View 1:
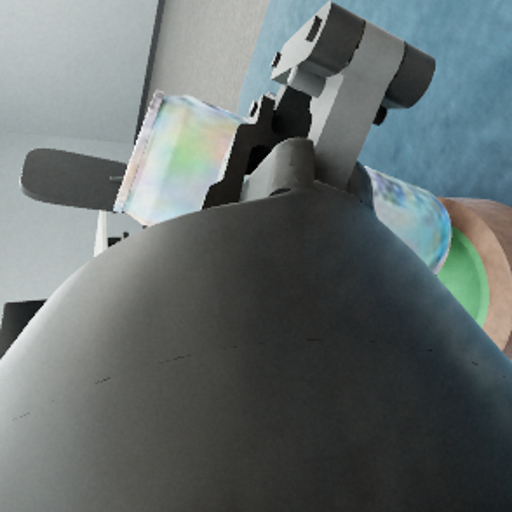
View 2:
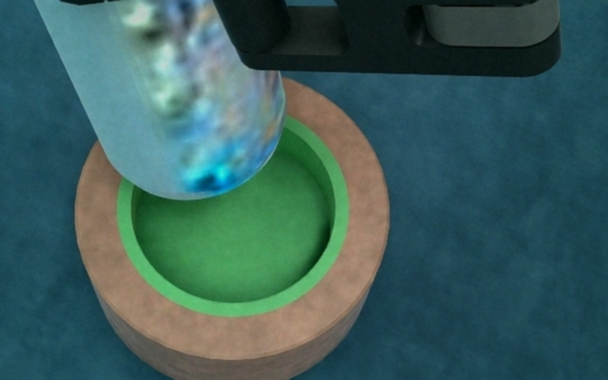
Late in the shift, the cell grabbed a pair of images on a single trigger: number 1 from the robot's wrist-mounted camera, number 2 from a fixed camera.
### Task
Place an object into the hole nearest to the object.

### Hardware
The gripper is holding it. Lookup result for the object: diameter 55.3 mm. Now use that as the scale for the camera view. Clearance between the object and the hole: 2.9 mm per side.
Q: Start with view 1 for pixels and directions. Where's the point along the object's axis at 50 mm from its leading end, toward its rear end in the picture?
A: [340, 216]
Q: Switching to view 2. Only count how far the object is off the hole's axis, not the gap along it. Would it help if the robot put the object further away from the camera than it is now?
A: No
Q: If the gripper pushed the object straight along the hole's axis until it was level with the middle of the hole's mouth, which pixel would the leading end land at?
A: [199, 143]
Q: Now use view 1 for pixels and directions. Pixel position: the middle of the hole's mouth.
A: [431, 282]
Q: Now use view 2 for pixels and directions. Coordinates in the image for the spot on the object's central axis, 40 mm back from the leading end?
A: [167, 38]
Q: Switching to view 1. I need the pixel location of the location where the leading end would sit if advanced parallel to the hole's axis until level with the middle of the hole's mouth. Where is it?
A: [426, 240]
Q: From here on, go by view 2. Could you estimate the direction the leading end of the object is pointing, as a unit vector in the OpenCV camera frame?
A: [0.12, 0.58, 0.81]
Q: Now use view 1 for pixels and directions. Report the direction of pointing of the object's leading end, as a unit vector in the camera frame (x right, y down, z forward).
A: [0.86, 0.31, 0.40]
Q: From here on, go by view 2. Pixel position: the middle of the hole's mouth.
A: [233, 204]
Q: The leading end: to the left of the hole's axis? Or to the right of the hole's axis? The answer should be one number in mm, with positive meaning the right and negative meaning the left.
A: -9.9
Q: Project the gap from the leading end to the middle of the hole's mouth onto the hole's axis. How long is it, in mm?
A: 8.3 mm
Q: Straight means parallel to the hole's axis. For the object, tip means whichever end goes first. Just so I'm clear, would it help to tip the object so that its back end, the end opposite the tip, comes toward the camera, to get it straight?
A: Yes
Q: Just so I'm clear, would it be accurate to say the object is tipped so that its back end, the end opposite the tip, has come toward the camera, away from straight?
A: No
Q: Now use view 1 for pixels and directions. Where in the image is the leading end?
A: [416, 241]
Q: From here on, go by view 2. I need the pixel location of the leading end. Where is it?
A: [198, 131]
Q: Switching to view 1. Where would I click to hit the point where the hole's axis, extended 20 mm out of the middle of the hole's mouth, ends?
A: [405, 285]
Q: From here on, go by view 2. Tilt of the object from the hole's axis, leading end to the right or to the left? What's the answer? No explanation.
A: Right
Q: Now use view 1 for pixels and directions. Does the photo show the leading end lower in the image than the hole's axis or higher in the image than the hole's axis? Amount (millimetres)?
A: Higher, 22.9 mm
